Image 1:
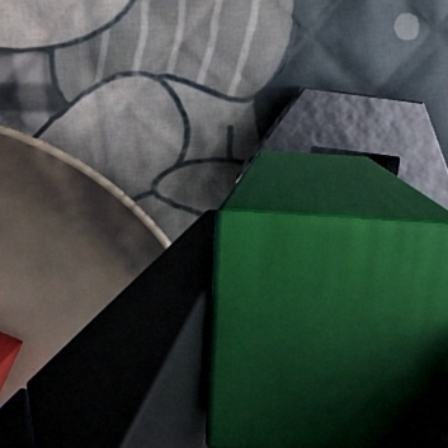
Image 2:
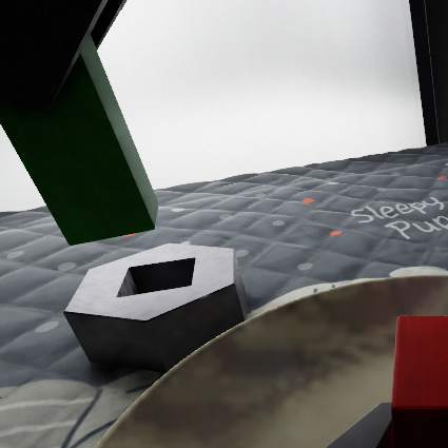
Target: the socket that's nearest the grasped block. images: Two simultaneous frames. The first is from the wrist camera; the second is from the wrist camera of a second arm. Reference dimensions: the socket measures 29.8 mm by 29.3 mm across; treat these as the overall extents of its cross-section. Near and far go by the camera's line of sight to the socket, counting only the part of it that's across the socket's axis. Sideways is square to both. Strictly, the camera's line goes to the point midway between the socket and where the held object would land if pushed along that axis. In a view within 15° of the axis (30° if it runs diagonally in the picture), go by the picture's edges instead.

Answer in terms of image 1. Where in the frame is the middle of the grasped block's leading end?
(310, 207)
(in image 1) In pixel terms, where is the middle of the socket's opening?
(349, 195)
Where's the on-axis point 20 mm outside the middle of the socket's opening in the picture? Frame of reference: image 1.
(359, 213)
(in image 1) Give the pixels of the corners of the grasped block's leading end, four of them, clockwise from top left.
(259, 149), (369, 156), (359, 263), (253, 257)
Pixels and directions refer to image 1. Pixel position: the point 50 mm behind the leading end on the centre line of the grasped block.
(324, 280)
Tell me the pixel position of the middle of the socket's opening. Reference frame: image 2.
(158, 276)
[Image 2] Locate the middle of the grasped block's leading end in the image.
(118, 224)
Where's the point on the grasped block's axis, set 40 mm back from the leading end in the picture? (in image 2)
(65, 114)
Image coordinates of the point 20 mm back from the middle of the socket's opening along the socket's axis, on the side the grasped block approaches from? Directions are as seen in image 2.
(143, 235)
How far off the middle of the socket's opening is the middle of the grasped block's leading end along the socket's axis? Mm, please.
31.7 mm
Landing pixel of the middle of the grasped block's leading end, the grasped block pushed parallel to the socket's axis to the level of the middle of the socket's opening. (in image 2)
(146, 293)
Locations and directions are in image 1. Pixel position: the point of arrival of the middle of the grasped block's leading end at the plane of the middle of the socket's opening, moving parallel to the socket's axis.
(305, 181)
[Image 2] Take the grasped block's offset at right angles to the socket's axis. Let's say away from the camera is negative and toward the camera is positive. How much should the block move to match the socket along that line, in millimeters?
-13.6 mm
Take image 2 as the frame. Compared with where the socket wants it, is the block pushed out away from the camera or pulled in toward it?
Pulled in
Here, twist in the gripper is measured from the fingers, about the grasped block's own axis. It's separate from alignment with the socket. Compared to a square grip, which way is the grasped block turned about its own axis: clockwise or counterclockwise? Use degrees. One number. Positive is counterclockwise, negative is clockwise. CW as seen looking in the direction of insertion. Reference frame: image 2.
-1
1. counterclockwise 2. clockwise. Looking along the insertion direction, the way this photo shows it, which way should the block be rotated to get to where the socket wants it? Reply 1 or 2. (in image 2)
2
